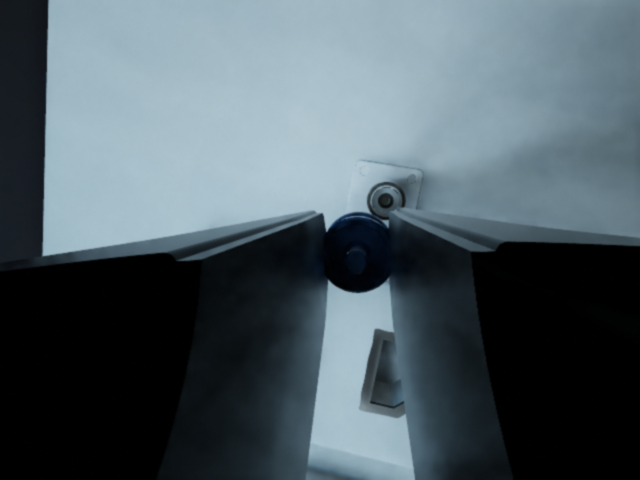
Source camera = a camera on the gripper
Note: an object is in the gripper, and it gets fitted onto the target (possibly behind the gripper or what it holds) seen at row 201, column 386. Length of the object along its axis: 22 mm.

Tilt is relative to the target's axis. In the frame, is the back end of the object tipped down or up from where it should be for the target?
up
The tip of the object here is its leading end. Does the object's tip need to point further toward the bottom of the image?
No
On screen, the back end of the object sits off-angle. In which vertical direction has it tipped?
Up
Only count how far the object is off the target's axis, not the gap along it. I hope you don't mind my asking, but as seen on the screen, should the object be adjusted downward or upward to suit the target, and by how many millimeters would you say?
Upward, 8.6 mm
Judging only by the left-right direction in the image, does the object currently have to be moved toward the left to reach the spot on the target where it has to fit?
No
